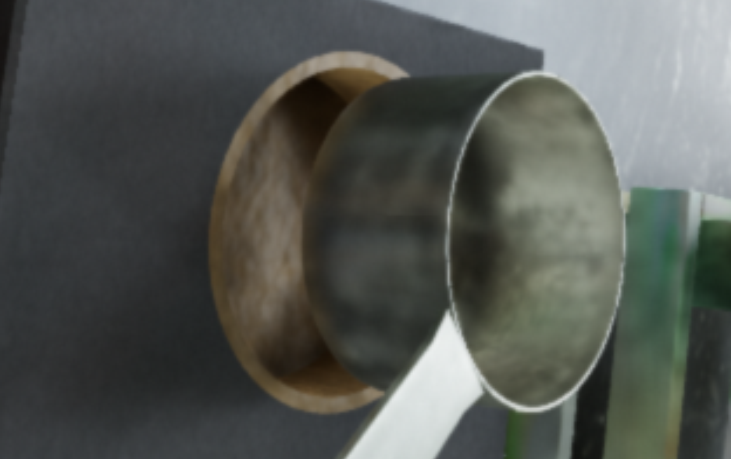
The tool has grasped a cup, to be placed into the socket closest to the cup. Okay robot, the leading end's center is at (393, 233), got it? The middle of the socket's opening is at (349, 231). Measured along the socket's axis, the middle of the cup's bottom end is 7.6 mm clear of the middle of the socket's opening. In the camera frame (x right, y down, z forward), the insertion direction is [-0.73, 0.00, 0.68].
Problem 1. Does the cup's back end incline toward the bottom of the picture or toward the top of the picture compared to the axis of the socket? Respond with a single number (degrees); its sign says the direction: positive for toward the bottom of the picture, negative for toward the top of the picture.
-3.0
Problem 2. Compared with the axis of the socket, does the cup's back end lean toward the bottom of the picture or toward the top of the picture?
up
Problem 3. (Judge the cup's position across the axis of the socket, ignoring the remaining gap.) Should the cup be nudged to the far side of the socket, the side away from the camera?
No
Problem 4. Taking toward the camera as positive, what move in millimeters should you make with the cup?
1 mm
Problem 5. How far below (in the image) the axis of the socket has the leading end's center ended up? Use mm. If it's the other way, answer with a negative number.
0
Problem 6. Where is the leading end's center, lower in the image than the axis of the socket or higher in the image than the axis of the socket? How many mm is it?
0 mm
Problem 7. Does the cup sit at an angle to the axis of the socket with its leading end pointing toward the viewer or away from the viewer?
toward
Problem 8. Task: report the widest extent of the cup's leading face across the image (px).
302 px
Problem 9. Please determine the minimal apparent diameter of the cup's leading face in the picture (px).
185 px
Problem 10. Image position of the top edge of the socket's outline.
(367, 69)
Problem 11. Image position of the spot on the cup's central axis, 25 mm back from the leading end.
(552, 239)
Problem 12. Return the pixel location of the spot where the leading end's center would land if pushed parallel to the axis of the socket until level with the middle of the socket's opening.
(353, 229)
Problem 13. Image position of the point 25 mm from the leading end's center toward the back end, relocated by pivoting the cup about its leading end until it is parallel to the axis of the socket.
(542, 249)
